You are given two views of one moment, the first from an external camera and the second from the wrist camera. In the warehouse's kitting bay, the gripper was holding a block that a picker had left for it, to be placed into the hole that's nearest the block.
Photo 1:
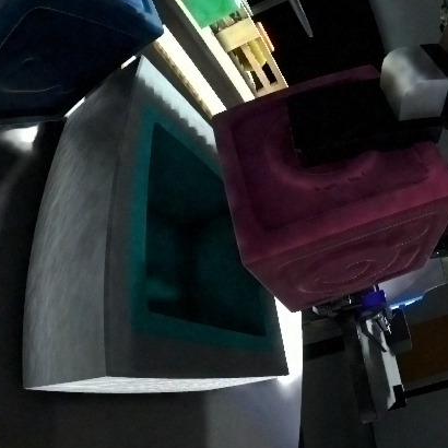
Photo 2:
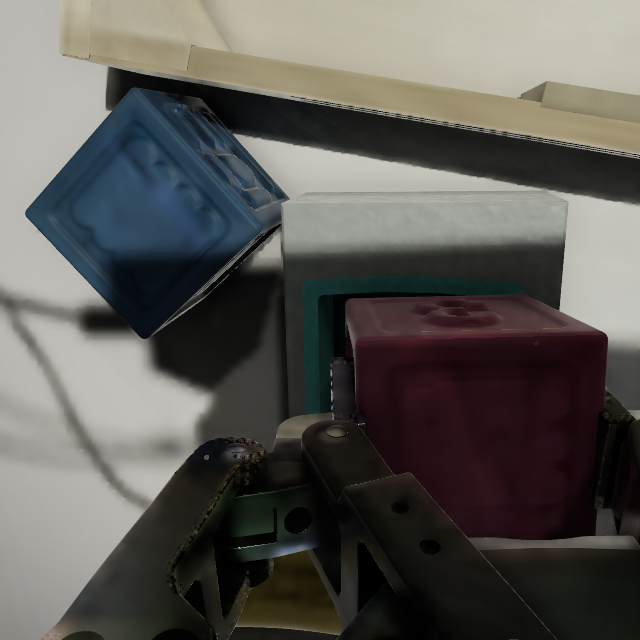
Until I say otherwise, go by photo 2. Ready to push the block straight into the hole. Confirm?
No. Swing the block's tail end 10° left and 5° to the far side, pivoting on its leading end. Shift the block 8 mm left and 4 mm to the far side. Then slide it straight in.
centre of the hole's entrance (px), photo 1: x=211, y=235
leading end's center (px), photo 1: x=252, y=222
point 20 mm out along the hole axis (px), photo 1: x=269, y=211
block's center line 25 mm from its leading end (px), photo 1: x=325, y=196
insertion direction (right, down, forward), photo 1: [-0.91, 0.30, 0.28]
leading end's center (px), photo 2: x=435, y=383
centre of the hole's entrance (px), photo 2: x=408, y=382
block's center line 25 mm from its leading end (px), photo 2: x=452, y=411
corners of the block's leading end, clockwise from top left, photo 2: x=345, y=297, x=527, y=293, x=520, y=464, x=348, y=468
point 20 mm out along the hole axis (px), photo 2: x=405, y=408
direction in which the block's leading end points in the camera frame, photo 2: [0.00, -0.19, 0.98]
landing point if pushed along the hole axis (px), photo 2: x=435, y=370
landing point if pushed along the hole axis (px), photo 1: x=224, y=233

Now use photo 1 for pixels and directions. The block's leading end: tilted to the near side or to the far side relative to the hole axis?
near side

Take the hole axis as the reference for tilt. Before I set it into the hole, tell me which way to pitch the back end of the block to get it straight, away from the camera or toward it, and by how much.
Toward the camera by 11°
